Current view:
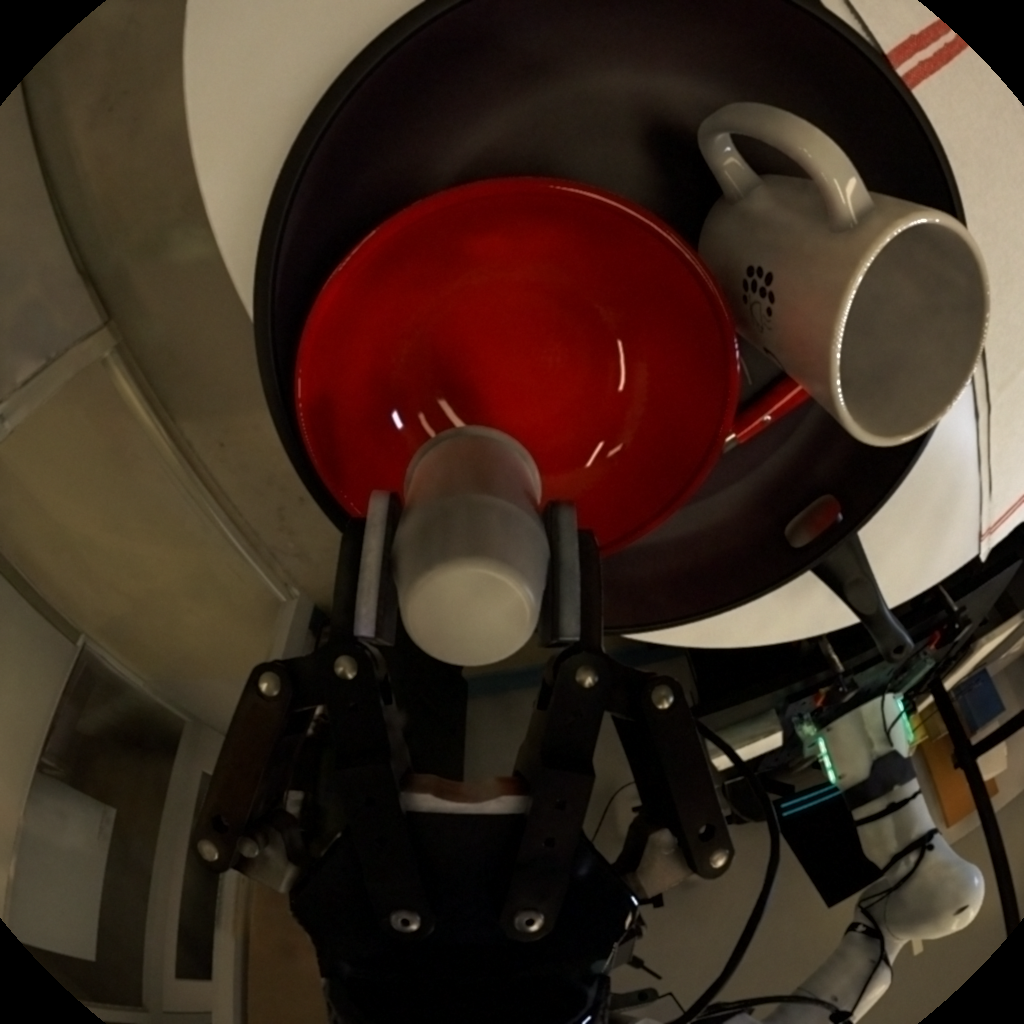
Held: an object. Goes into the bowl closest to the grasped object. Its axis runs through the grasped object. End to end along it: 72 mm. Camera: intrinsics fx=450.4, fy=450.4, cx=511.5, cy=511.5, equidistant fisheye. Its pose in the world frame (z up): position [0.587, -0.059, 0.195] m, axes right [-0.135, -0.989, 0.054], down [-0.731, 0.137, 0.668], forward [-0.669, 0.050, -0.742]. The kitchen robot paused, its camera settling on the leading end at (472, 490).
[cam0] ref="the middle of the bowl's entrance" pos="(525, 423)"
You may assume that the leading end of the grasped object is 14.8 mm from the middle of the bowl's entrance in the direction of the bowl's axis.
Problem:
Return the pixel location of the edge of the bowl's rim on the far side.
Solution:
(526, 569)

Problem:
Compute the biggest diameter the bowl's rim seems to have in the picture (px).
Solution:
425 px

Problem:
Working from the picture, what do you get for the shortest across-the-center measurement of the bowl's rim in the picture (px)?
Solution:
372 px

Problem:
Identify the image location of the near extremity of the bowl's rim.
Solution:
(520, 192)

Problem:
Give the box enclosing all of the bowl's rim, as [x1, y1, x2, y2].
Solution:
[308, 194, 728, 569]

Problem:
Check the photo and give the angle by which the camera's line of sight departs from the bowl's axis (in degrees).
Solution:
31 degrees

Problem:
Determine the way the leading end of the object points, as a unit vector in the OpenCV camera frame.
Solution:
[-0.07, -0.41, 0.91]

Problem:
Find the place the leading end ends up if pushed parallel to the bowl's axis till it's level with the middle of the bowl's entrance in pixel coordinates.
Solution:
(473, 464)

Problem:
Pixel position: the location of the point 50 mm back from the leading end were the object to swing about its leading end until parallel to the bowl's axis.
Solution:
(471, 611)

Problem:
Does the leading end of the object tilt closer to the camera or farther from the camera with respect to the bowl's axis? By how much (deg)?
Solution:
Farther, 17 degrees

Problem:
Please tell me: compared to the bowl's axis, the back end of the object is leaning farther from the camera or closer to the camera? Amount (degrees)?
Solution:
Closer, 17 degrees

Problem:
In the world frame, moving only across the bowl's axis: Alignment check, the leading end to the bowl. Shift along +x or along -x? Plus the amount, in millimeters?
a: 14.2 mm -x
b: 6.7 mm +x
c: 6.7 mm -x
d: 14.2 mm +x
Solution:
d

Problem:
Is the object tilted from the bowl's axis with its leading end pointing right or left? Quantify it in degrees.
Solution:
Left, 2 degrees

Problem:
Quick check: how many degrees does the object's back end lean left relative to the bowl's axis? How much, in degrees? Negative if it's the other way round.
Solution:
-2

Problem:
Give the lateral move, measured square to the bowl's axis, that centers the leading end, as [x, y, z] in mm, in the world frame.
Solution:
[14.2, -21.0, 0.0]

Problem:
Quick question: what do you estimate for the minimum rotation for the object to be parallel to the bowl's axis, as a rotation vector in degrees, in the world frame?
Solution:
[-3, -17, 0]

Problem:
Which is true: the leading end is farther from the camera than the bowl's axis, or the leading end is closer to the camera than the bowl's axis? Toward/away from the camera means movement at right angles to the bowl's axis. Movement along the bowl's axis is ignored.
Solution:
Farther

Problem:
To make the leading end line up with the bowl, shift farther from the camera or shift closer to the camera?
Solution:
Closer

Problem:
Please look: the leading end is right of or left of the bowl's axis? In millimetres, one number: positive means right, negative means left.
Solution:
-19.3

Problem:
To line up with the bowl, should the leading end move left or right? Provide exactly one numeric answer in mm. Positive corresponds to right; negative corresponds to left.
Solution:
19.3

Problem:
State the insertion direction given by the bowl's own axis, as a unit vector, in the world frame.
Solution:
[0.00, 0.00, -1.00]
